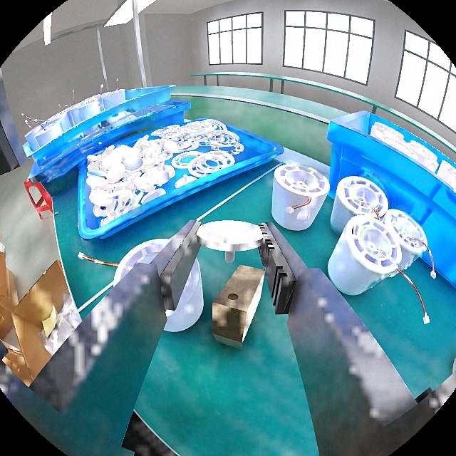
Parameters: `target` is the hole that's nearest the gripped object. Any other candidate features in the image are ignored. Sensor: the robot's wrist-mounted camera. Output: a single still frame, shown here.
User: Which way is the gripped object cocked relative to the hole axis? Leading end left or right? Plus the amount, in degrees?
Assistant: Right, 1.7°
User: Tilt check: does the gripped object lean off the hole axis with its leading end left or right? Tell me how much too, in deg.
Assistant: Right, 1.7°
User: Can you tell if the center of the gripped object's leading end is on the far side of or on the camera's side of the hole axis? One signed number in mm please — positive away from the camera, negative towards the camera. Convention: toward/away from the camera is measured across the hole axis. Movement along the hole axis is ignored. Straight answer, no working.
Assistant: -0.4
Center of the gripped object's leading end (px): [229, 261]
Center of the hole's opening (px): [233, 296]
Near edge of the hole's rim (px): [232, 300]
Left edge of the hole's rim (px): [227, 296]
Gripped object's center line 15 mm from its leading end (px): [230, 232]
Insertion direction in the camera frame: [-0.05, 0.95, 0.31]
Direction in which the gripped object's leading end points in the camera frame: [-0.02, 0.95, 0.30]
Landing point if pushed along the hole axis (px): [227, 296]
